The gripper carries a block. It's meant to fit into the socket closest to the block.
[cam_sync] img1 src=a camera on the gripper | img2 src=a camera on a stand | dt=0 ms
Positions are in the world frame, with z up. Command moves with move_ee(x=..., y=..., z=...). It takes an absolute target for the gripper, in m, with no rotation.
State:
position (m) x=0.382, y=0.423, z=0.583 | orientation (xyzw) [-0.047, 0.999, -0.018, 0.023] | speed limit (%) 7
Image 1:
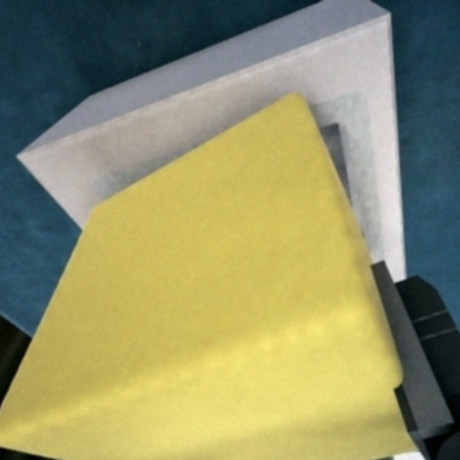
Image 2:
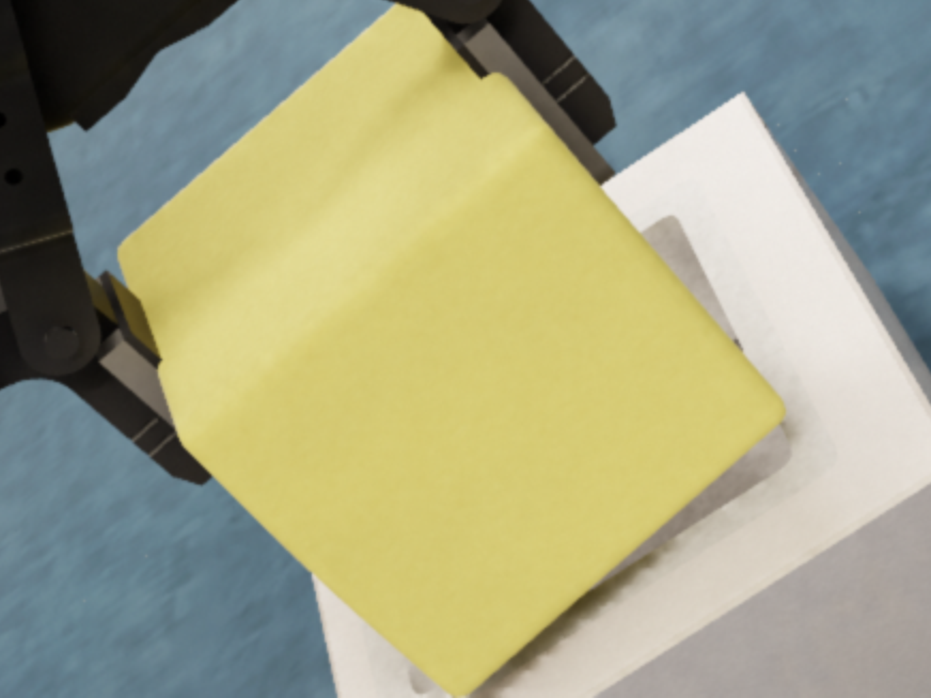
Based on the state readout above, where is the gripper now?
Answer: x=0.382, y=0.423, z=0.583
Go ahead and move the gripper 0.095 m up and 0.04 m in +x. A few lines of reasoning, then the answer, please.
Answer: Now at x=0.382, y=0.423, z=0.583
Move by x=0.040, y=0.000, z=0.095
x: 0.382 + 0.040 = 0.422
y: 0.423 + 0.000 = 0.423
z: 0.583 + 0.095 = 0.678
Answer: move_ee(x=0.422, y=0.423, z=0.678)
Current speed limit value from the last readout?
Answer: 7%
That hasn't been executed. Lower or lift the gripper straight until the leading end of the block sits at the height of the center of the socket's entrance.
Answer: move_ee(x=0.382, y=0.423, z=0.578)
